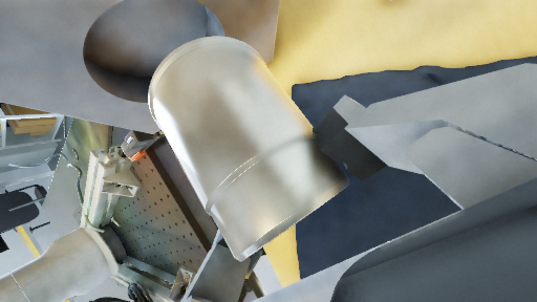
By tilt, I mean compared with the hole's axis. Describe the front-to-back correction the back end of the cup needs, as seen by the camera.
Leaning away from the camera
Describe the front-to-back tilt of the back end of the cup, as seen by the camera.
Leaning toward the camera
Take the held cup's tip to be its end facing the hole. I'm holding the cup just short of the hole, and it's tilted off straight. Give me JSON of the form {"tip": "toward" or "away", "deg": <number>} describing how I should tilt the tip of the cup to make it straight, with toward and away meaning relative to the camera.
{"tip": "toward", "deg": 25}
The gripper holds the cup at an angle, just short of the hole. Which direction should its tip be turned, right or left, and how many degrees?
Left, 2 degrees
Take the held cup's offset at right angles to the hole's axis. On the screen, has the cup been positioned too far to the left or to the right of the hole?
It has been positioned too far to the right.
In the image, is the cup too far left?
No
